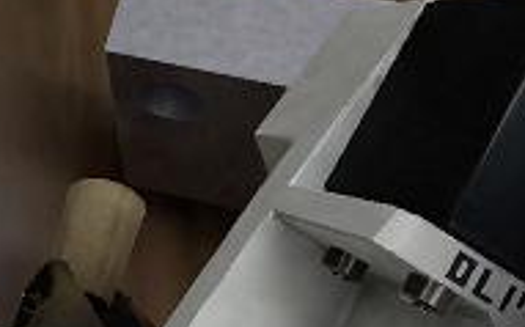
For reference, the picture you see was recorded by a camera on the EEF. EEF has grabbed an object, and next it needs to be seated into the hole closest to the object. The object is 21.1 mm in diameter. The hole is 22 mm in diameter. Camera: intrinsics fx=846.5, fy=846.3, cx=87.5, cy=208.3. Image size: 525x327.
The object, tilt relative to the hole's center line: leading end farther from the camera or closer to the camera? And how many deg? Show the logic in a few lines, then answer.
If it were straight, the object would be seen about 72° from end-on
It's seen about 60° from end-on
Its back end leans 72 - 60 = 12° closer to the camera, so its leading end points farther from the camera
Answer: Farther, 12 degrees
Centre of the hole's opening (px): [169, 101]
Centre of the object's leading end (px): [106, 200]
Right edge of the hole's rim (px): [207, 112]
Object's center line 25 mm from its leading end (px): [83, 283]
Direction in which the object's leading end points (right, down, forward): [0.25, -0.84, 0.48]
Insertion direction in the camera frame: [0.27, -0.92, 0.30]
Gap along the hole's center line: 33.7 mm
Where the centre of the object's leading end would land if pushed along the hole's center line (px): [138, 89]
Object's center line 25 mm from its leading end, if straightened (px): [80, 289]
